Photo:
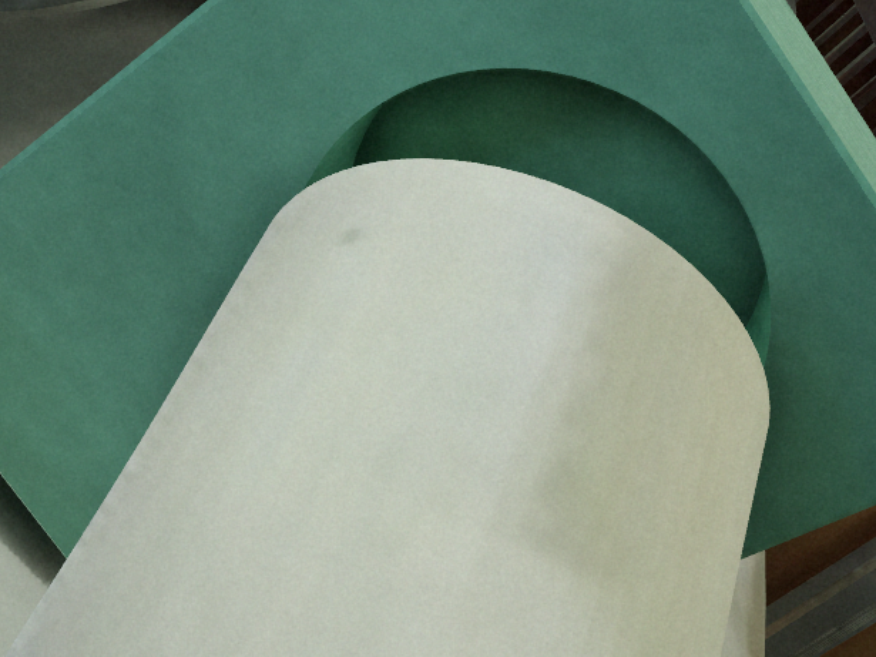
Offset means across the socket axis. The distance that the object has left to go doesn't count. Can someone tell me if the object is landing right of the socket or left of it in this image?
It's landing right of it.
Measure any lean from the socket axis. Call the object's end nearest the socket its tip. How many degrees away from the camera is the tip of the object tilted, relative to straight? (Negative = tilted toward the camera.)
-25.3°
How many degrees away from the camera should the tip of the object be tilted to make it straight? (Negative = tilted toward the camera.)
25.3°
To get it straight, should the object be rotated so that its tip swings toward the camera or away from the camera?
Away from the camera
